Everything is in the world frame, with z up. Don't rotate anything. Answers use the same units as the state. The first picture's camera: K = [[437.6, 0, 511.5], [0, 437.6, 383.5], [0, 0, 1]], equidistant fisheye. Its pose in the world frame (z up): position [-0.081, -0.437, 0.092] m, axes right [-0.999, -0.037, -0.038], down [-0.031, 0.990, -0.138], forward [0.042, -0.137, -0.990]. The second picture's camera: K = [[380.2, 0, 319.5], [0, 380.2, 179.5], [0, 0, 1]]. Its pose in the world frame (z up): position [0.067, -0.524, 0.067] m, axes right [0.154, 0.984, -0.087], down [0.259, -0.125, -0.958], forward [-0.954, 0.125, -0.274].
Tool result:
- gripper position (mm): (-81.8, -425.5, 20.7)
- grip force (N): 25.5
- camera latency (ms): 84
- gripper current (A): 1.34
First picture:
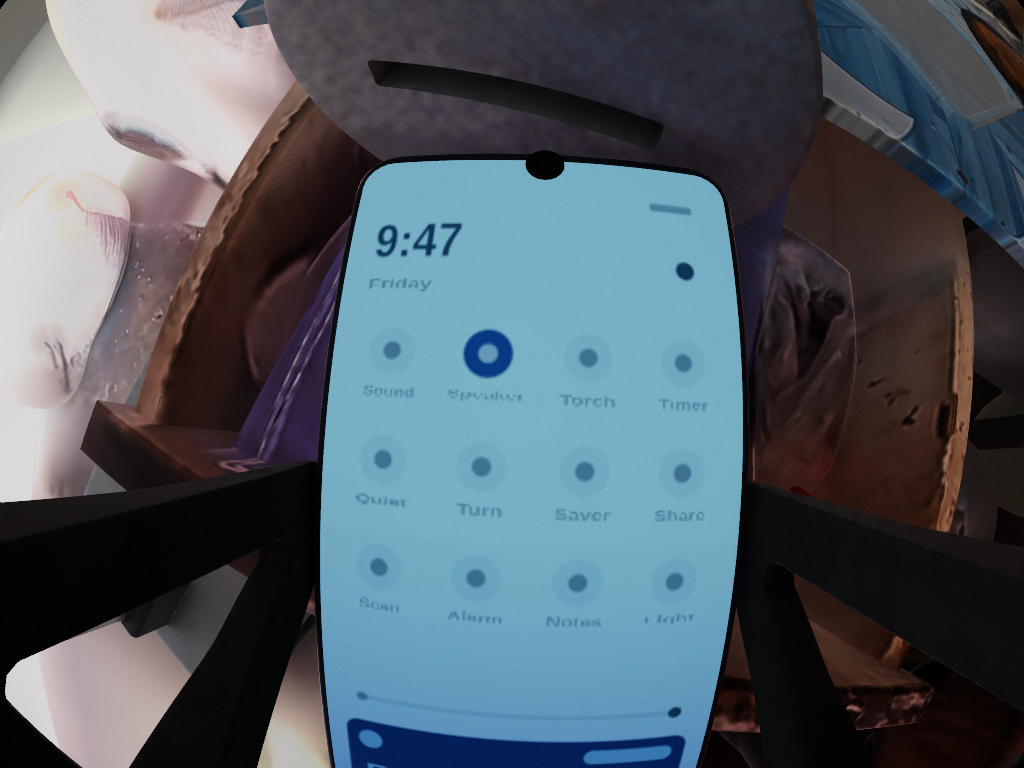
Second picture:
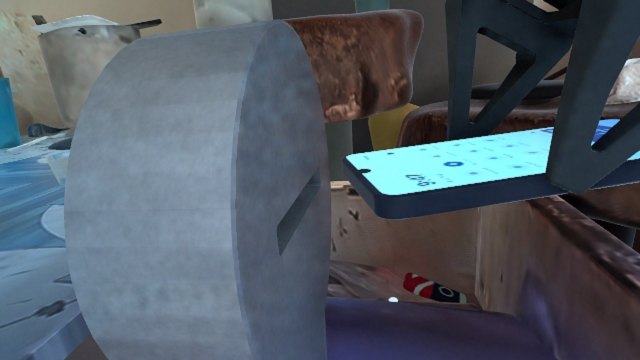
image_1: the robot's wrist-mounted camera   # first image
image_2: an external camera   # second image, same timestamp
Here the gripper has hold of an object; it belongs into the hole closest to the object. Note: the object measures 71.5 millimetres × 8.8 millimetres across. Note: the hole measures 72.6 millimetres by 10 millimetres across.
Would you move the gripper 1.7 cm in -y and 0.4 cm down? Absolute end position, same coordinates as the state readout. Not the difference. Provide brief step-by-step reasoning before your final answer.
Now at (-81.8, -425.5, 20.7)
Move by (0.0, -17.0, -4.0)
x: -81.8 + 0.0 = -81.8
y: -425.5 - 17.0 = -442.5
z: 20.7 - 4.0 = 16.7
Final answer: (-81.8, -442.5, 16.7)
